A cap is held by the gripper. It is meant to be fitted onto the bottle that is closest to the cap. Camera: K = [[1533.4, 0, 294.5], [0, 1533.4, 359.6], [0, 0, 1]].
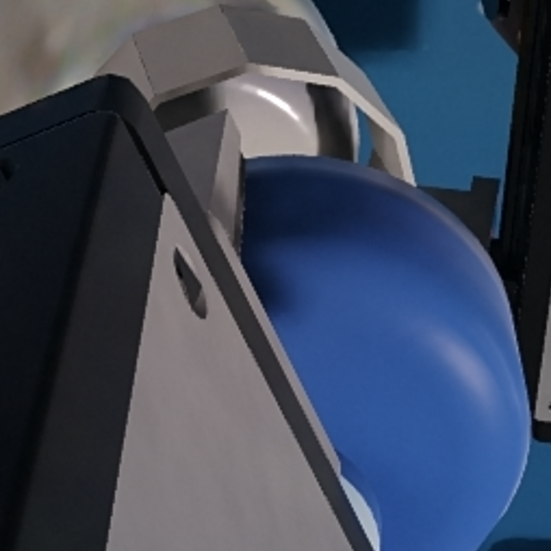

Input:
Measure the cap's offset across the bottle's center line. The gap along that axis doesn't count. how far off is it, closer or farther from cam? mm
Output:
farther, 2.3 mm

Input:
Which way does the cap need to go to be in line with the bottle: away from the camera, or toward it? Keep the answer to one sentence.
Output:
It needs to go toward the camera.

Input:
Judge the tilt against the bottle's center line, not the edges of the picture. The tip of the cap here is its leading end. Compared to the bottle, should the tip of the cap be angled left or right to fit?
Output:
Left.

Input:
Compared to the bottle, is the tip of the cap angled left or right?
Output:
Right.

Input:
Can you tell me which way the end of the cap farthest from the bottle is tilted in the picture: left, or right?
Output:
Left

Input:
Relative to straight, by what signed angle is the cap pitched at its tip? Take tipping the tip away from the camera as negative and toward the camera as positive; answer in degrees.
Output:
-6°

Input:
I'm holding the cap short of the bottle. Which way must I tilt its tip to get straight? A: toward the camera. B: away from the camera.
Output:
A
